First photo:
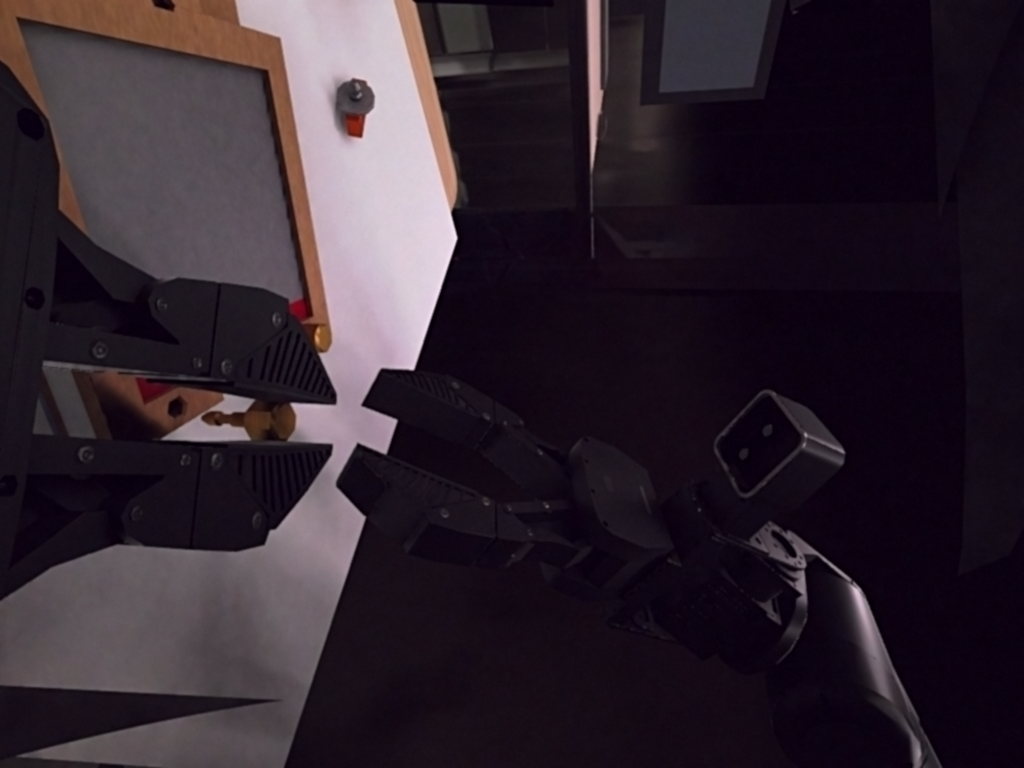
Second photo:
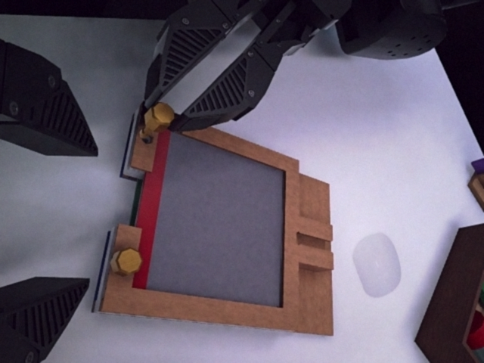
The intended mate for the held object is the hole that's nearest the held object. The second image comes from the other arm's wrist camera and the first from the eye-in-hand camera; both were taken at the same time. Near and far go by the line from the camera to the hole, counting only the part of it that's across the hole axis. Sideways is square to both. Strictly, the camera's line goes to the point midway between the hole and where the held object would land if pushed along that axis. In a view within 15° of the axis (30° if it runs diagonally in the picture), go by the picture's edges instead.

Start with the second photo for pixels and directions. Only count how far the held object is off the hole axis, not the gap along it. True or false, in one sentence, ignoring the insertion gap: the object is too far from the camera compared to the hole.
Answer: False, it is not too far from the camera.

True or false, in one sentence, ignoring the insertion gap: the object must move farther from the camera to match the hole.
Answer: True, it must move farther from the camera.

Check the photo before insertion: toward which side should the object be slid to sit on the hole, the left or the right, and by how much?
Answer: The right, 3.2 mm
